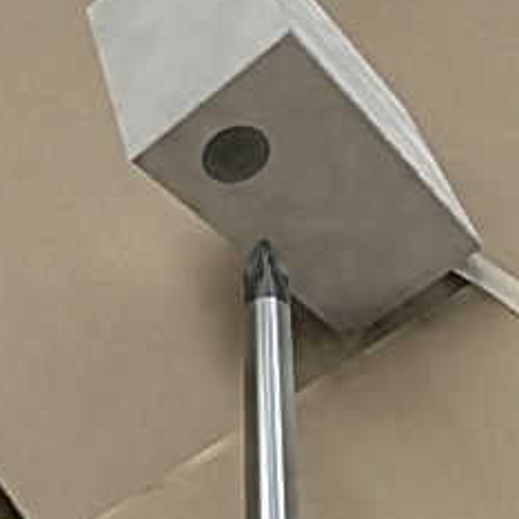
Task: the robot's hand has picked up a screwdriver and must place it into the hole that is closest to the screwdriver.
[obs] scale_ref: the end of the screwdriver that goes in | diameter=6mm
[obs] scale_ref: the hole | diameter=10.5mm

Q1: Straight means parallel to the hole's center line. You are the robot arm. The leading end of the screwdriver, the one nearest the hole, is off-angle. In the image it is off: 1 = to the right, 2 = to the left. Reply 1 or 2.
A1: 1

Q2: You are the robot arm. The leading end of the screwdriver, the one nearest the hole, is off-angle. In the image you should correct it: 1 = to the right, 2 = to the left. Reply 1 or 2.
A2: 2

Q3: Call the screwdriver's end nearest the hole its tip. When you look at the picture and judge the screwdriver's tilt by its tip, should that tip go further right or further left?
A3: The tip should go further left.

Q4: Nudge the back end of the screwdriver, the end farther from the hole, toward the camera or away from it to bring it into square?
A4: Away from it
